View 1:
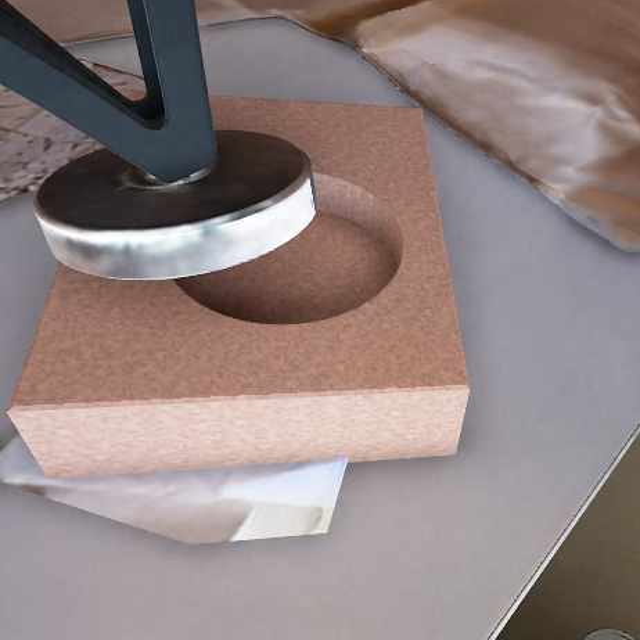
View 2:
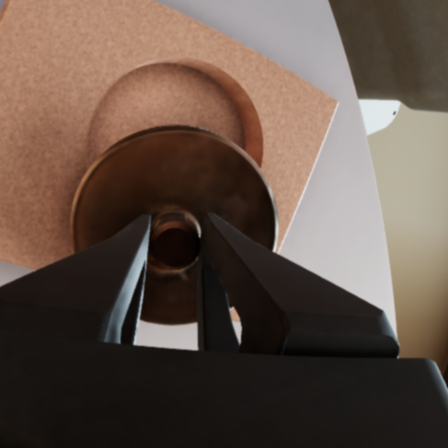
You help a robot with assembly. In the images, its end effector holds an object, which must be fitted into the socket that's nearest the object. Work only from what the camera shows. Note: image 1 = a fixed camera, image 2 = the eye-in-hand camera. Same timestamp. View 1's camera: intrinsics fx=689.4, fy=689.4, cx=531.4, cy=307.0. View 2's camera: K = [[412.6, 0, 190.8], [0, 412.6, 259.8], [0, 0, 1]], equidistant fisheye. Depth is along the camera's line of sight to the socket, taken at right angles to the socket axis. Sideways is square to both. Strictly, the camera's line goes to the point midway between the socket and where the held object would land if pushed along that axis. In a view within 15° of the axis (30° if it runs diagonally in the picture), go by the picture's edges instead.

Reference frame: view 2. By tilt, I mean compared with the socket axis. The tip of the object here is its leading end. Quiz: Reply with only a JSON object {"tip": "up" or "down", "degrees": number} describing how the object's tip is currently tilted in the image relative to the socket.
{"tip": "up", "degrees": 9}

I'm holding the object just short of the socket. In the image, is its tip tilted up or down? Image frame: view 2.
Up

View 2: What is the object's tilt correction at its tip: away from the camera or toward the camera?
The tip needs 14° toward the camera.

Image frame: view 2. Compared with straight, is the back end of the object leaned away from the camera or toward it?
Toward the camera

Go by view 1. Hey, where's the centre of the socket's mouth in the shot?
[289, 239]

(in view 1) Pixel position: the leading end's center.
[192, 218]

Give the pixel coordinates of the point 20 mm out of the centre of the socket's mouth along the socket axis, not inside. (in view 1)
[285, 187]

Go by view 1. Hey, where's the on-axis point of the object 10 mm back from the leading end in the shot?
[183, 185]

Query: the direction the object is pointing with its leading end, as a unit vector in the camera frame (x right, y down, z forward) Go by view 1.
[-0.02, 0.83, 0.56]

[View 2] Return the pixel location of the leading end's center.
[174, 222]

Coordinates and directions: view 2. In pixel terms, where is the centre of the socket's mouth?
[180, 149]

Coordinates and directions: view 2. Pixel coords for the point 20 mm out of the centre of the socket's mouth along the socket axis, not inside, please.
[198, 153]

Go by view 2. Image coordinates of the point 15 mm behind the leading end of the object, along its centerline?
[174, 235]

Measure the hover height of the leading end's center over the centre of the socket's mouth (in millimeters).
11 mm

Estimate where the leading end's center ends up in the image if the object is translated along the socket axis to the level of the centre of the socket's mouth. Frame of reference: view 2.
[165, 215]

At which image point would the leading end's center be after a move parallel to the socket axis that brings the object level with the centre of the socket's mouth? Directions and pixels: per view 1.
[198, 248]

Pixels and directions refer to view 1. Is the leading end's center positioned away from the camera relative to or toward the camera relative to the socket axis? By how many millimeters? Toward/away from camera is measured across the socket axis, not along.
0 mm

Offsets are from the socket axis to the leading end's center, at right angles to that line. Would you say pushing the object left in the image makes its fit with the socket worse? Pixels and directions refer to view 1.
Yes

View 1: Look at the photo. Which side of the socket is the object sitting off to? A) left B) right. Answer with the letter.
A
